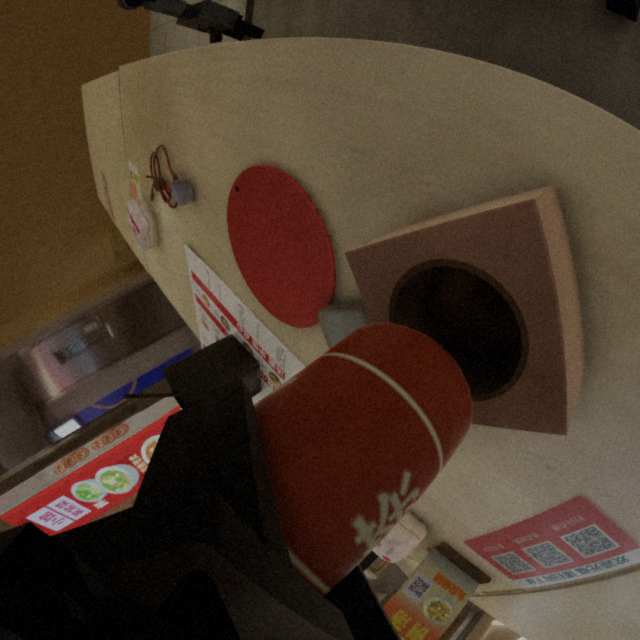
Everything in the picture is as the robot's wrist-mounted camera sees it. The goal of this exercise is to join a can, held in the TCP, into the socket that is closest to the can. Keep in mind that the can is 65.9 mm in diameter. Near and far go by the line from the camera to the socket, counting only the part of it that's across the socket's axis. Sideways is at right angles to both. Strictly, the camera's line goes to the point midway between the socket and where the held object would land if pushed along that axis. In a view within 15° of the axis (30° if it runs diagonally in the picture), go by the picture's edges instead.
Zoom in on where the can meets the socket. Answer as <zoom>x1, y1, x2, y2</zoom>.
<zoom>180, 170, 540, 530</zoom>
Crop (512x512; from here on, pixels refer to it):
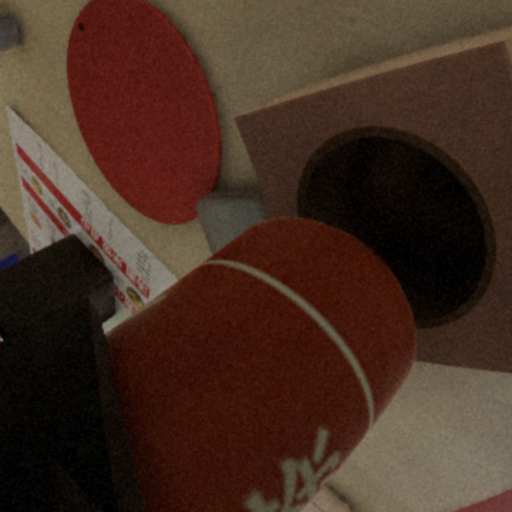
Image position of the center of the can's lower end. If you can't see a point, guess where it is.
(336, 294)
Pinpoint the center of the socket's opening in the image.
(387, 236)
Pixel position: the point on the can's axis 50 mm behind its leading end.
(224, 405)
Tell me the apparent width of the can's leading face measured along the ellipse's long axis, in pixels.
169 px
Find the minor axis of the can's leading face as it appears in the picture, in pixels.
105 px
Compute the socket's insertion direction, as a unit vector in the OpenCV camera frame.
[0.72, -0.43, 0.55]
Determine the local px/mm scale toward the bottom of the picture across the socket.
3.0
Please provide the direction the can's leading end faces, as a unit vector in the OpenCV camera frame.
[0.72, -0.48, 0.51]
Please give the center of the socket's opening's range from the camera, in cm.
15.2 cm
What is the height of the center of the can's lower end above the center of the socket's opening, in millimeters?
22.6 mm
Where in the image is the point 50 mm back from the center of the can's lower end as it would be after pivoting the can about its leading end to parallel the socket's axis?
(225, 399)
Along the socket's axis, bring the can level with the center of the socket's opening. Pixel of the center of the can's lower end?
(371, 258)
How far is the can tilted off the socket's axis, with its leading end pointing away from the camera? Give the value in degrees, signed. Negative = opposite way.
-3.8
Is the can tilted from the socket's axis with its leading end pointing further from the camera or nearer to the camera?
Nearer
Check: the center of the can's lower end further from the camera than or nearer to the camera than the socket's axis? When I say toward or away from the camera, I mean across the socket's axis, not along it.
Further
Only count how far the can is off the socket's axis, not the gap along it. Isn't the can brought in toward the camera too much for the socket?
No
